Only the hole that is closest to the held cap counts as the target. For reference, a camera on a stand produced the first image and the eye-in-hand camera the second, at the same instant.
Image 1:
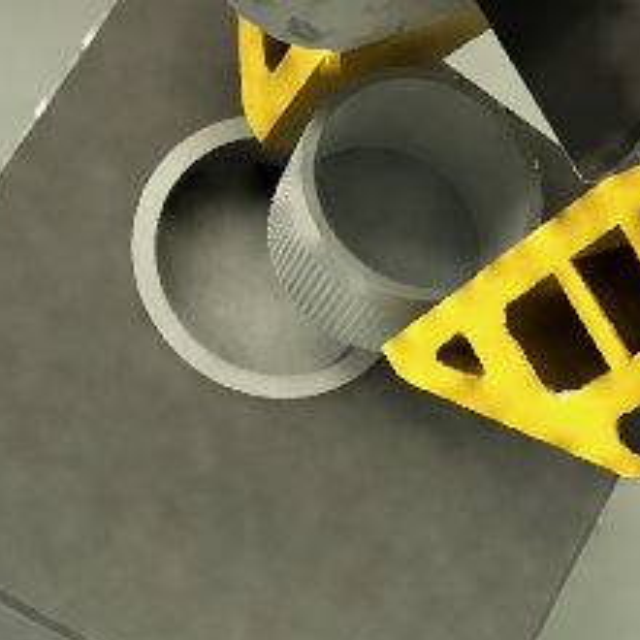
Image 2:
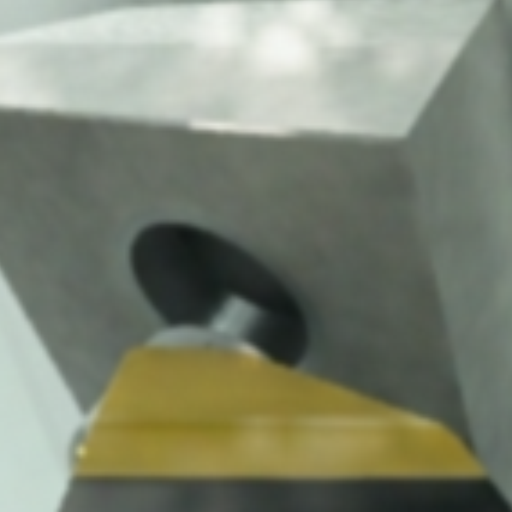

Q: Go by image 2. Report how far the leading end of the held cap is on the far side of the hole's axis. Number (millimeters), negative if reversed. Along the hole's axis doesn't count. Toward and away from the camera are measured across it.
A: 3.8
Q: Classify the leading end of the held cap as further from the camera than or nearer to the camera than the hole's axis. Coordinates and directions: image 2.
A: Further
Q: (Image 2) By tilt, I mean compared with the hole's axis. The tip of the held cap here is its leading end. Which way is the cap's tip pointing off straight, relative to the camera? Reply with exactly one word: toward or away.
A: away
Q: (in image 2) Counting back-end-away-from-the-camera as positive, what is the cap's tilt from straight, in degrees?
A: -8 degrees
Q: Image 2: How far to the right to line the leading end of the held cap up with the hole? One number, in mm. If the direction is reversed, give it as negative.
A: -9.0
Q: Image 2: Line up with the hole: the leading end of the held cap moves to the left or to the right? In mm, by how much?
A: Left, 9.0 mm
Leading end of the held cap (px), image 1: (378, 246)
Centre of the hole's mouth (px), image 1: (278, 255)
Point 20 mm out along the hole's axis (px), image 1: (323, 217)
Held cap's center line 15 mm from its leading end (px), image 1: (412, 198)
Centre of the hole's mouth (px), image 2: (215, 300)
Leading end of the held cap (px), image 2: (227, 396)
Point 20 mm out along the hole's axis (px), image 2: (138, 407)
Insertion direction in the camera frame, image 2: [0.54, -0.60, 0.58]
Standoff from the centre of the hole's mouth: 9.3 mm
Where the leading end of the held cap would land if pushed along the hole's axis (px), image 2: (259, 348)
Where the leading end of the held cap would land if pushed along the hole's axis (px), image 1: (356, 262)
